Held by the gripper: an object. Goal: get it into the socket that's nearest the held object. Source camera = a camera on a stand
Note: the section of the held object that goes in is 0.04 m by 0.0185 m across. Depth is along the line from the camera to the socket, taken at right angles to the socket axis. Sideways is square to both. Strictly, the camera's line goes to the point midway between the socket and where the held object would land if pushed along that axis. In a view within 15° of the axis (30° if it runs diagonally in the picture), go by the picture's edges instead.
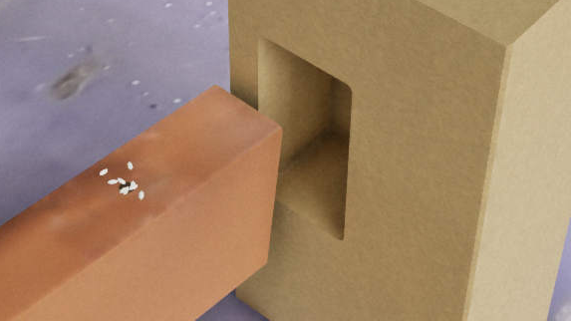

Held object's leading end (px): (240, 177)
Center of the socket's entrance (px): (302, 141)
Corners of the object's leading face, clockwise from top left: (213, 82), (283, 127), (266, 266), (203, 221)
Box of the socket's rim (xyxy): [257, 32, 352, 243]
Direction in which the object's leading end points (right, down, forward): [0.66, -0.46, 0.60]
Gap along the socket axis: 5.2 mm
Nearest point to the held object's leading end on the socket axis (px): (285, 156)
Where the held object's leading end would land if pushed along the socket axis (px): (257, 163)
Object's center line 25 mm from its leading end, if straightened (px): (157, 248)
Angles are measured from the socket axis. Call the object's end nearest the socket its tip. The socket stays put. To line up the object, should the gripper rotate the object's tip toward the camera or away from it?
Rotate the tip 4.7° toward the camera.
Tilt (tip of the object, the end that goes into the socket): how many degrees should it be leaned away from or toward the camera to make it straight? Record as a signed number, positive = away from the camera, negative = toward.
-4.7°
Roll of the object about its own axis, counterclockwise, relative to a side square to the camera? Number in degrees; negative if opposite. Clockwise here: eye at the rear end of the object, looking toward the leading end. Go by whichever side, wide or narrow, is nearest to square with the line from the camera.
32.6
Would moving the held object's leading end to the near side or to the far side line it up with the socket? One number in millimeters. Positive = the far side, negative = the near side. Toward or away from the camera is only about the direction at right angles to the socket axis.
-18.5
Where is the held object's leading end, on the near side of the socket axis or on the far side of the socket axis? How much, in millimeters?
18.5 mm to the far side
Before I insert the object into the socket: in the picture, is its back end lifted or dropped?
Lifted
